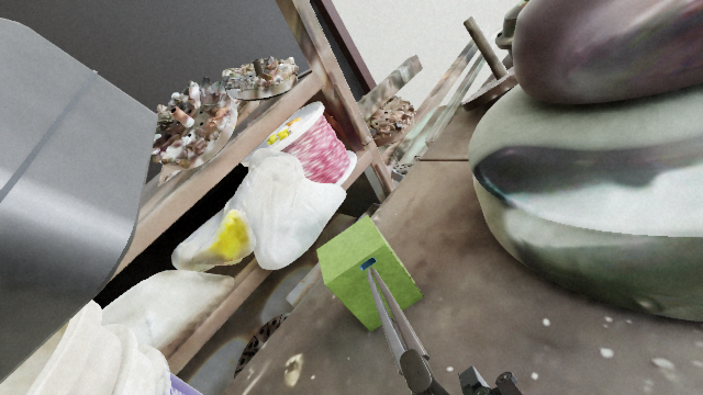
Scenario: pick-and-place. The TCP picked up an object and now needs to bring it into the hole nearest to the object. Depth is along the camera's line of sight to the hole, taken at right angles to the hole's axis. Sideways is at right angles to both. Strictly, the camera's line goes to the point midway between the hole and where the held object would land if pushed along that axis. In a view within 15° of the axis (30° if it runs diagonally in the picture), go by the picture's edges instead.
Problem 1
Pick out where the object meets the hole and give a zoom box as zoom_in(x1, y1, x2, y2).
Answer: zoom_in(320, 240, 430, 350)
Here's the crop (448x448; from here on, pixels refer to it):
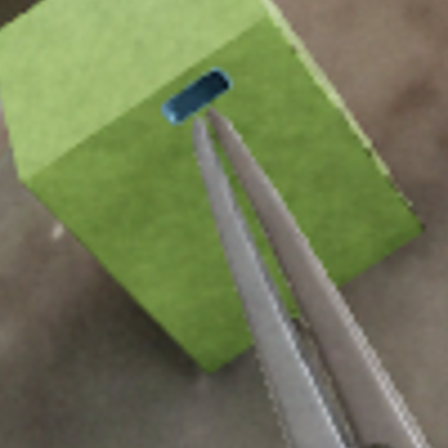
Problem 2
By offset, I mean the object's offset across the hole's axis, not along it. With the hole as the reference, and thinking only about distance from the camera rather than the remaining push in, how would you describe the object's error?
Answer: Closer to the camera than the target
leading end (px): [204, 117]
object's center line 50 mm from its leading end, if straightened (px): [294, 309]
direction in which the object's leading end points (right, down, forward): [-0.26, -0.46, 0.85]
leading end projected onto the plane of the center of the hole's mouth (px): [191, 89]
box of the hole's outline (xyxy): [160, 67, 231, 124]
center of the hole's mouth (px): [196, 96]
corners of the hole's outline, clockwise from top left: [160, 106], [216, 67], [231, 86], [175, 124]
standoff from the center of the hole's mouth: 9.2 mm
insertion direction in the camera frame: [-0.23, -0.40, 0.89]
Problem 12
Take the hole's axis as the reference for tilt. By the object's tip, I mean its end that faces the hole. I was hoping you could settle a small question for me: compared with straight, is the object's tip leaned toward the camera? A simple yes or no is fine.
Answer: Yes
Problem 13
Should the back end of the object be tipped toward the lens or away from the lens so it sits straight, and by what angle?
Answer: Toward the lens, 4°
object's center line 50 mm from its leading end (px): [301, 324]
